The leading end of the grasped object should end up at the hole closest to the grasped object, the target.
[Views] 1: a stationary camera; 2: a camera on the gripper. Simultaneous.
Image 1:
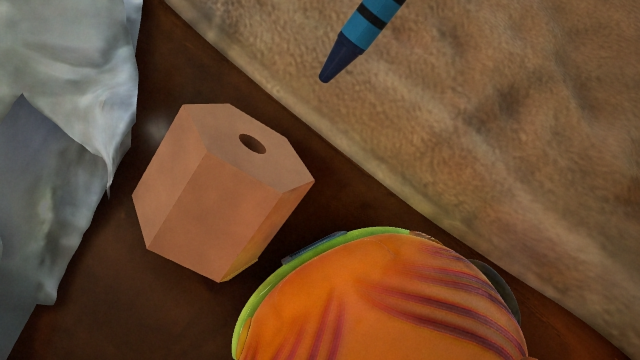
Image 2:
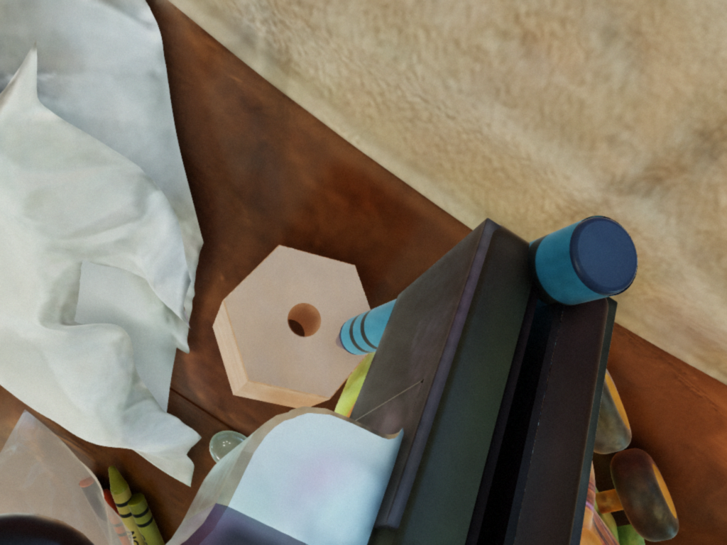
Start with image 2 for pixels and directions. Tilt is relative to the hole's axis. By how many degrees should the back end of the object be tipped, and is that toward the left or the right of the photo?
2°, toward the left.

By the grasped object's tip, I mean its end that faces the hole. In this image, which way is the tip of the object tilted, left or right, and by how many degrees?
Left, 2 degrees

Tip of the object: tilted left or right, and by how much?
Left by 2°

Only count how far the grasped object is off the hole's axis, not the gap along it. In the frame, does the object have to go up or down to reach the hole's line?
It has to go up in the frame.

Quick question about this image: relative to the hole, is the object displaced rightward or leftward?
It's displaced rightward.

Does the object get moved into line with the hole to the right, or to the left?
left

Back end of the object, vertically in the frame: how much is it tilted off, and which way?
5°, down

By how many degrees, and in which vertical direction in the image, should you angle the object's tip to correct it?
5° down

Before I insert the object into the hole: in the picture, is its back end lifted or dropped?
Dropped
